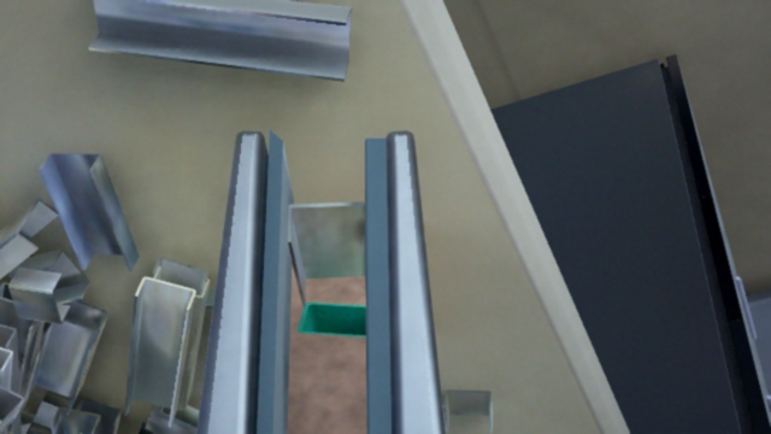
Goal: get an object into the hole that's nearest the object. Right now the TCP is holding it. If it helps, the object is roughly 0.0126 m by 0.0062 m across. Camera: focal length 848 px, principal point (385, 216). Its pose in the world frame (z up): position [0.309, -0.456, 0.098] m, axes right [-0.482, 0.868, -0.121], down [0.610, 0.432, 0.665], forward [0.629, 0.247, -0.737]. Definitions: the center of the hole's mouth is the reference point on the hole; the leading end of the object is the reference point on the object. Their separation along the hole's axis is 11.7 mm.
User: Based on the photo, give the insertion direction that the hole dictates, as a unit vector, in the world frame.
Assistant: [0.85, 0.53, 0.00]
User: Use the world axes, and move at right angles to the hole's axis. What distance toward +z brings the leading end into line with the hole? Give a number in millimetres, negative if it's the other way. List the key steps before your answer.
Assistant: Move to the right ≈ -0.2 mm, along [-0.51, 0.82, -0.26]
Move further from the camera ≈ 2.9 mm, along [0.14, -0.22, -0.97]
z: -0.2 × -0.26 + 2.9 × -0.97 = -2.8 mm
So: -2.8
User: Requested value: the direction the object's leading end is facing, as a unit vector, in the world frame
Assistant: [0.82, 0.37, -0.43]
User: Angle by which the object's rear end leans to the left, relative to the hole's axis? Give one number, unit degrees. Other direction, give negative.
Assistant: 0
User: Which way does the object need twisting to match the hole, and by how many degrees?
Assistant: Clockwise, 10°
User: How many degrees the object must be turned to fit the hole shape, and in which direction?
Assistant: 10° clockwise
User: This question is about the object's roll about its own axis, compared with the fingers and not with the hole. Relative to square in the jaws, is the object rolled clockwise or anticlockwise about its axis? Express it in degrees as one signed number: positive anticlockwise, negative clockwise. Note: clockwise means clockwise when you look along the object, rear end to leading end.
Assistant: 2
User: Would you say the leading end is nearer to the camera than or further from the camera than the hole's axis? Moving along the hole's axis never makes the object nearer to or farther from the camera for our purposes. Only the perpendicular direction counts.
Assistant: nearer
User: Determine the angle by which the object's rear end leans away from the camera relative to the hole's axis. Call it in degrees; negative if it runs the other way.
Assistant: -26
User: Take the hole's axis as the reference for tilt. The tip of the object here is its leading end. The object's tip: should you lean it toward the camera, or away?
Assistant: toward
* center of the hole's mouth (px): (338, 319)
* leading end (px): (335, 289)
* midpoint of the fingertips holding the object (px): (328, 169)
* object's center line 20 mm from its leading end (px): (331, 254)
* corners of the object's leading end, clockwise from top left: (302, 275), (368, 273), (369, 304), (302, 306)
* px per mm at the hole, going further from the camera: 3.7
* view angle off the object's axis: 17°
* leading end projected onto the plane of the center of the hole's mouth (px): (340, 330)
